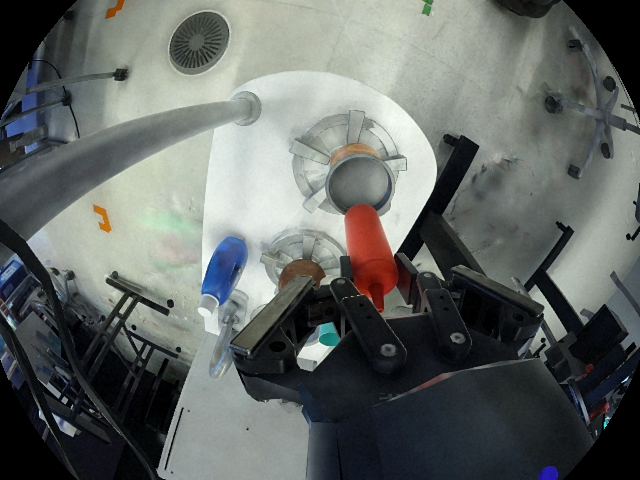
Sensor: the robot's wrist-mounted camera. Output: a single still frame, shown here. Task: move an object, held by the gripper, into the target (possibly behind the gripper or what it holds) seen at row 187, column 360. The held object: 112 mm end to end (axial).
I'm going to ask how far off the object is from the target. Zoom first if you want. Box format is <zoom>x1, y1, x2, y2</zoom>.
<zoom>230, 80, 470, 320</zoom>
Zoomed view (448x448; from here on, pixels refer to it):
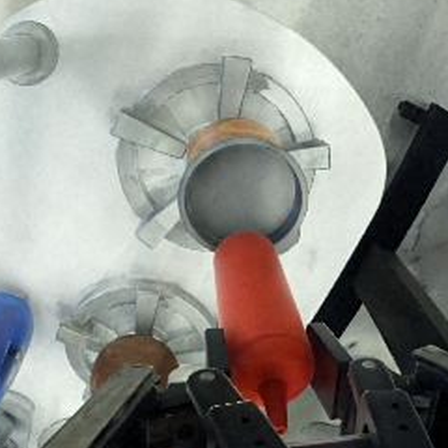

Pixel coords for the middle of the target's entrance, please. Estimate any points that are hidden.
(244, 200)

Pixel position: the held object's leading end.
(245, 260)

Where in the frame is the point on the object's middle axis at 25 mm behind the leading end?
(251, 285)

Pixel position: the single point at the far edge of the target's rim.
(256, 251)

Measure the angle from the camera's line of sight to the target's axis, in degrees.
22

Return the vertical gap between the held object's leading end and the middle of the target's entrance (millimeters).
3.7

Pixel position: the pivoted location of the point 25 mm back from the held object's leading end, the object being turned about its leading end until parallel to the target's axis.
(250, 285)

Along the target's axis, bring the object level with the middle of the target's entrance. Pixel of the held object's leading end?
(244, 256)

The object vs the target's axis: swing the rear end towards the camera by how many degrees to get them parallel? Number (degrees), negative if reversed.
0

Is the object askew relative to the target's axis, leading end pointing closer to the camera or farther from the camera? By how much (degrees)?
0°

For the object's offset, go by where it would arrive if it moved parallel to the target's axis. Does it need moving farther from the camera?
No.

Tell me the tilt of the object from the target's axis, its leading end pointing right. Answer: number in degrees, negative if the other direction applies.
0
